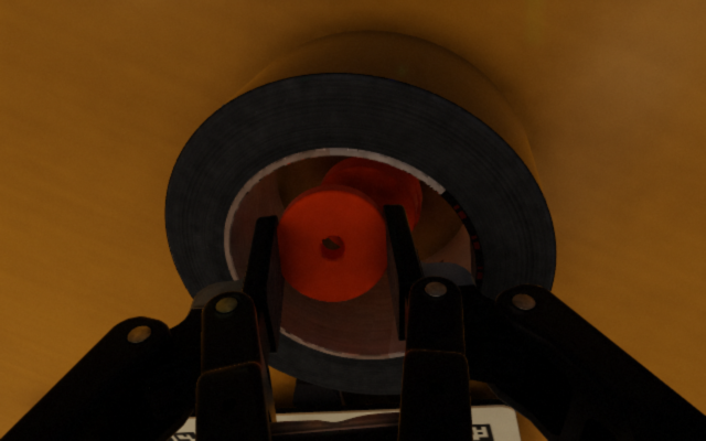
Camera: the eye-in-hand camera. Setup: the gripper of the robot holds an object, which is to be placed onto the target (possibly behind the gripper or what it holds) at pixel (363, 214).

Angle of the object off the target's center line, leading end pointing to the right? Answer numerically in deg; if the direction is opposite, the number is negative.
-6
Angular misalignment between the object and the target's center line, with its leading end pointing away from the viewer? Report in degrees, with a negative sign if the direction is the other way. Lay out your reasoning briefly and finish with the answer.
If it were straight, the object would be seen about 37° from end-on
It's seen about 18° from end-on
Its tail end leans 37 - 18 = 19° toward the viewer, so its leading end points away from the viewer
Answer: 19
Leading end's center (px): (333, 238)
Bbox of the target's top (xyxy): [313, 167, 415, 255]
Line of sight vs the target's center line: 33 degrees
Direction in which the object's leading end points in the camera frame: [-0.03, -0.27, 0.96]
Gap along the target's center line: 16.4 mm
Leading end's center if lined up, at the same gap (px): (356, 240)
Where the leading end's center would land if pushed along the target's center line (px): (342, 211)
